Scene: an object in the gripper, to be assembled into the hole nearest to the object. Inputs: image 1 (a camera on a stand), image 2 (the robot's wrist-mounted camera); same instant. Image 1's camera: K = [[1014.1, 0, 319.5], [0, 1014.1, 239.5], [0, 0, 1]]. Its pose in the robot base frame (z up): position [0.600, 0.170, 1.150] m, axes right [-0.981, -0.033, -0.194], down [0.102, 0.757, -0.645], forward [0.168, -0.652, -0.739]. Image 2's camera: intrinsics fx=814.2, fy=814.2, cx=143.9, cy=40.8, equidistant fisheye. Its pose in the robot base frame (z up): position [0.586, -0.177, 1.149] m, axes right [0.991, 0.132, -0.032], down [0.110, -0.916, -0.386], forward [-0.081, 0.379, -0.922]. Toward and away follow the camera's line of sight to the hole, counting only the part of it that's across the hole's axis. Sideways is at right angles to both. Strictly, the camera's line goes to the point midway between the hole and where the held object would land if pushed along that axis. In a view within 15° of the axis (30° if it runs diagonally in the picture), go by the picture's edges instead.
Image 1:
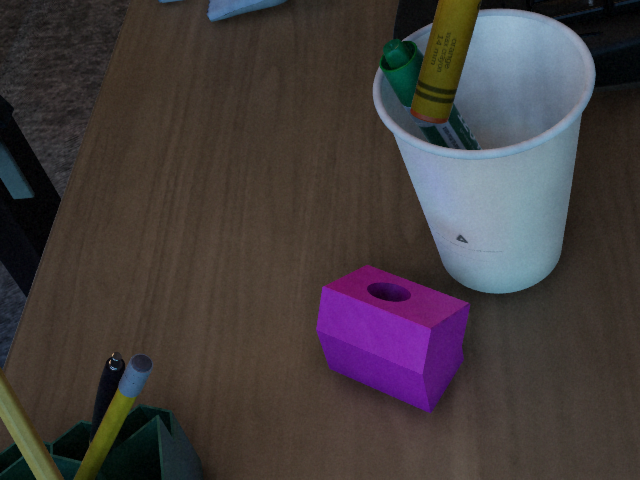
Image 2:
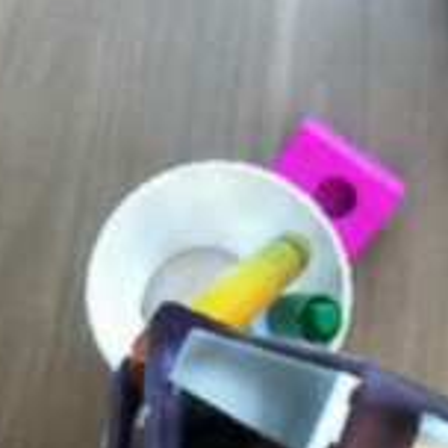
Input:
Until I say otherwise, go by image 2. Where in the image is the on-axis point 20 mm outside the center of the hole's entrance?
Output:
[327, 210]

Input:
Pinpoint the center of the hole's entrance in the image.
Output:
[334, 197]

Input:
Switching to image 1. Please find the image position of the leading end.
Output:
[428, 116]

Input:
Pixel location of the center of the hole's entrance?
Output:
[389, 291]

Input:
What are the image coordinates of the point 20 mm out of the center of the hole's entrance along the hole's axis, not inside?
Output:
[396, 249]

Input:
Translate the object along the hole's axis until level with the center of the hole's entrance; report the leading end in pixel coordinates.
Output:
[397, 293]

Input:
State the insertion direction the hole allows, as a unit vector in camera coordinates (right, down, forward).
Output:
[-0.13, 0.92, 0.36]

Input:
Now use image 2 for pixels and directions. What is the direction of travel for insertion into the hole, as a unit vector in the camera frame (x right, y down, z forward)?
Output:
[0.37, -0.07, 0.93]

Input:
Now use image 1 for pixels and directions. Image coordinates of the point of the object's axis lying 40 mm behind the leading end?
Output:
[455, 19]

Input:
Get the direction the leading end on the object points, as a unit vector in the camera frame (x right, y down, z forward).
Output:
[-0.21, 0.88, 0.42]

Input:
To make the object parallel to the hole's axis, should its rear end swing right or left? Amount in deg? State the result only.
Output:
Left, 5 degrees

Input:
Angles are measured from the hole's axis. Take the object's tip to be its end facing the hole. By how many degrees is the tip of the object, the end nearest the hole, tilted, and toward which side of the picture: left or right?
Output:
5° to the left

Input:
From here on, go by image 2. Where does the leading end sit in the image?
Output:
[289, 252]

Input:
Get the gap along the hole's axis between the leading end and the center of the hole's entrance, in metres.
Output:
0.079 m

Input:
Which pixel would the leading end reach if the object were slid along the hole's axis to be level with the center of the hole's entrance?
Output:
[326, 195]

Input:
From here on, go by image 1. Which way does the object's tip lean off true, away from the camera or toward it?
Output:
Away

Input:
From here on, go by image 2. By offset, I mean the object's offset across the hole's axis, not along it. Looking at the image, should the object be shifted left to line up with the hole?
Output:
No
